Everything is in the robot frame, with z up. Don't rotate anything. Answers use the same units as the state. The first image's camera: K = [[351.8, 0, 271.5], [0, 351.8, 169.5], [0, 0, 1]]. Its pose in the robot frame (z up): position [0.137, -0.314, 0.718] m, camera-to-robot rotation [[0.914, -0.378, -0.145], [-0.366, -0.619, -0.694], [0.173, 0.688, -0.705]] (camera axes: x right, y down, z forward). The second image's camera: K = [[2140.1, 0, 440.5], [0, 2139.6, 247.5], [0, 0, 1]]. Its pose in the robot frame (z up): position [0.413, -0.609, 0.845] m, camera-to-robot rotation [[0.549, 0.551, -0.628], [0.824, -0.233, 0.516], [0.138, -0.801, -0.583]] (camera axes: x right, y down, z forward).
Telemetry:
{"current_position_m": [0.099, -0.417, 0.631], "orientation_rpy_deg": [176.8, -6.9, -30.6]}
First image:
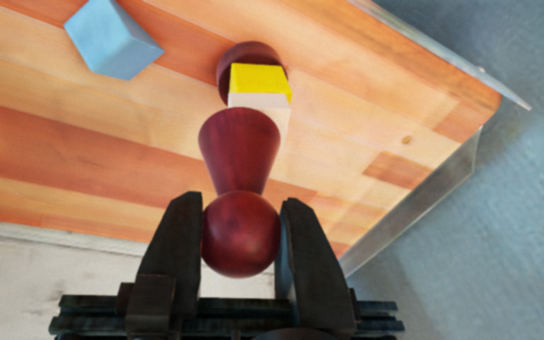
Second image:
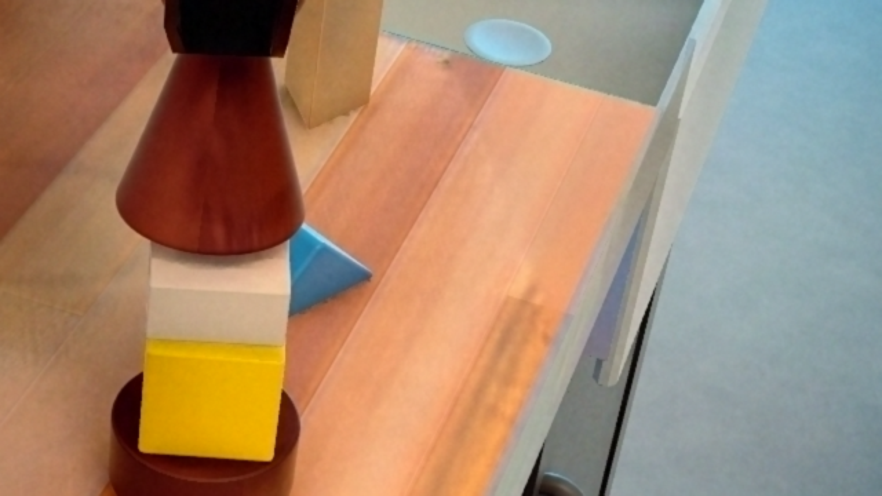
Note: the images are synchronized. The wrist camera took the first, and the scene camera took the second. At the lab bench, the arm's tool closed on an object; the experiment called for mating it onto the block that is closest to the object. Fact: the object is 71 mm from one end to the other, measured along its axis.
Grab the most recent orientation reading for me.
[176.8, -6.9, -30.6]

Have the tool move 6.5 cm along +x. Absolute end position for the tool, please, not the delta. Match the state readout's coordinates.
[0.164, -0.417, 0.631]

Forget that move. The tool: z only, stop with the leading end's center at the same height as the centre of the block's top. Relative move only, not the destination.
[0.000, 0.000, -0.002]
